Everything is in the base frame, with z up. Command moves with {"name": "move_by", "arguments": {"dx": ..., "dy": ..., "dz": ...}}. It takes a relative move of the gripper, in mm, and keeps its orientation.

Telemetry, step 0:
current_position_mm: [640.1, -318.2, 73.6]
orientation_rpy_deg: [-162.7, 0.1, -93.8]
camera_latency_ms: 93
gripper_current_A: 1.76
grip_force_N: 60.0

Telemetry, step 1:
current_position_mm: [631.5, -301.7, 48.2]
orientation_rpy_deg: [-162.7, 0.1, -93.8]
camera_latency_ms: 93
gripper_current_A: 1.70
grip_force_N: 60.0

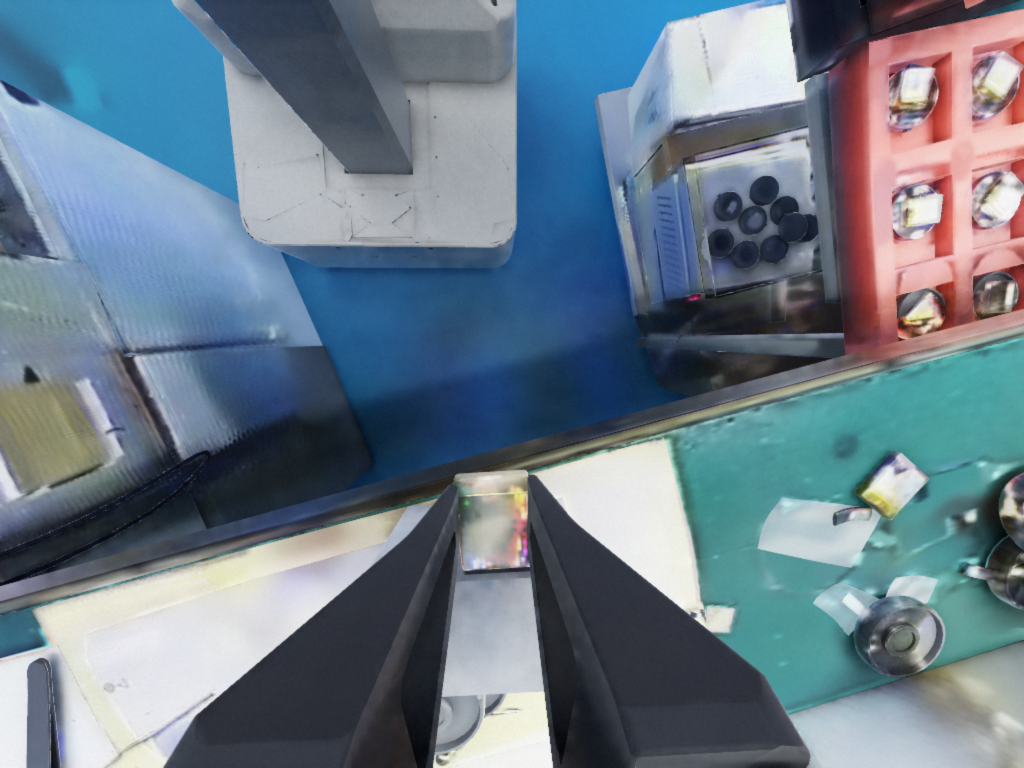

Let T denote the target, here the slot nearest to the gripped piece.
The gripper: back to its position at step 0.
{"name": "move_by", "arguments": {"dx": 8.6, "dy": -16.5, "dz": 25.4}}
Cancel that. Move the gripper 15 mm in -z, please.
{"name": "move_by", "arguments": {"dx": 0.0, "dy": 0.0, "dz": -15.0}}
